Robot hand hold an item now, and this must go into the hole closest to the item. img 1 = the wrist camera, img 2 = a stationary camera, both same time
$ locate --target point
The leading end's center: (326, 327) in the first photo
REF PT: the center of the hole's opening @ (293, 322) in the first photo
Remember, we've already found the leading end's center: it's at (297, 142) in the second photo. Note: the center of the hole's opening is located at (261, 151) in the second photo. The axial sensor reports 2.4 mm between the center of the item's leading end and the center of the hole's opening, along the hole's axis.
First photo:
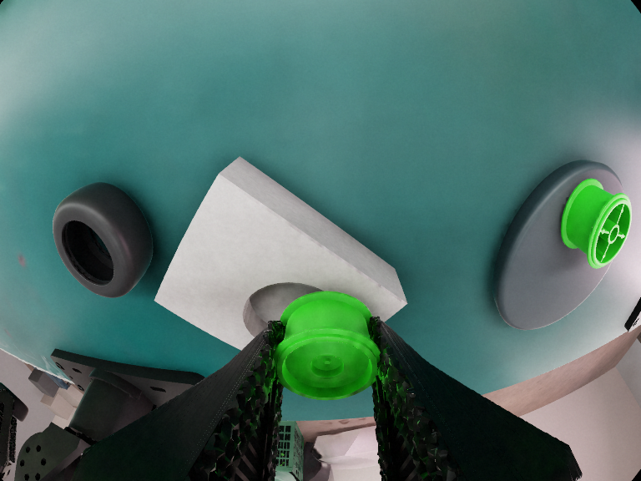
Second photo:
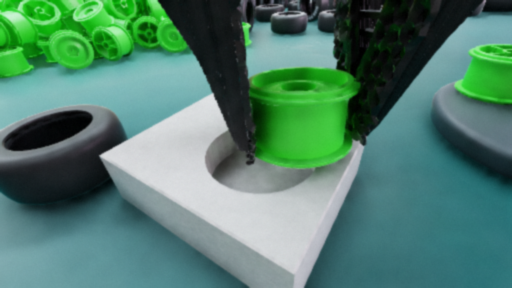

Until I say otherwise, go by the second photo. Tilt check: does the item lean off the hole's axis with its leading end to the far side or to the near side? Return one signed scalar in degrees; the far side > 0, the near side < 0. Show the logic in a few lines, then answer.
If it were straight, the item would be seen about 54° from end-on
It's seen about 61° from end-on
Its back end leans 61 - 54 = 7° to the far side, so its leading end points to the near side
Answer: -7
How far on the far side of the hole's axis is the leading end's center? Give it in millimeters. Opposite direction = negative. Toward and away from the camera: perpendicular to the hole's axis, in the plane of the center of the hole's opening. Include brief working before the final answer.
The second photo: leading end at (297, 142), hole at (261, 151)
The first photo: leading end at (326, 327), hole at (293, 322)
Let g be the gap along the axis, d the offset away from the second photo's camera, and s the offset to the right in the second photo
s ≈ 12.2 mm
In the second photo it looks 2.5 mm out along the axis: 0.79 g + 0.61 d - 0.06 s = 2.5
In the first photo it looks 0.7 mm out along the axis: 0.73 g - 0.68 d + 0.03 s = 0.7
Solving: g = 2.4 mm, d = 2.1 mm
Answer: 2.1
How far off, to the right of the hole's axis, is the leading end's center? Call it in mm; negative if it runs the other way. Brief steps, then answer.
Leading end at (297, 142), hole at (261, 151)
Gap along the axis ≈ 2.4 mm
Pushed straight in, it lands at (296, 148)
Its miss has a component of 35.7 px right
Scale that way ≈ 2.92 px/mm
Offset = 35.7 / 2.92 = 12.2 mm
Answer: 12.2
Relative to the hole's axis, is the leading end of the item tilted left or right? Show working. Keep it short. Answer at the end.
Leading end at (297, 142)
20 mm back along its center line: (298, 83)
If it were straight, that would be at (301, 86)
The difference has a component of 2.3 px left
At about 3.45 px/mm, that's 2.3 / 3.45 = 0.7 mm
Its back end leans asin(0.7 / 20) = 2° that way, so its leading end points right
Answer: Right
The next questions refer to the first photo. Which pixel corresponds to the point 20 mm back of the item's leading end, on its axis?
(327, 368)
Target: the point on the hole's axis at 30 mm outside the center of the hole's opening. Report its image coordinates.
(286, 393)
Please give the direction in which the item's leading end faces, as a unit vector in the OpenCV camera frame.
[0.01, -0.38, 0.92]
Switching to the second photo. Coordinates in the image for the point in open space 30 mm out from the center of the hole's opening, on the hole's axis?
(257, 63)
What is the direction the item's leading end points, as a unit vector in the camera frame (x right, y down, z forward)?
[0.07, 0.87, 0.48]
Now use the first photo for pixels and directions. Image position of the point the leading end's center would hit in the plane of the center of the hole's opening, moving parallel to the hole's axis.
(326, 322)
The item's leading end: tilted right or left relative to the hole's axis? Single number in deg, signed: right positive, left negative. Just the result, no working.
1
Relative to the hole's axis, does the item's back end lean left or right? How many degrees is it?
Left, 1°
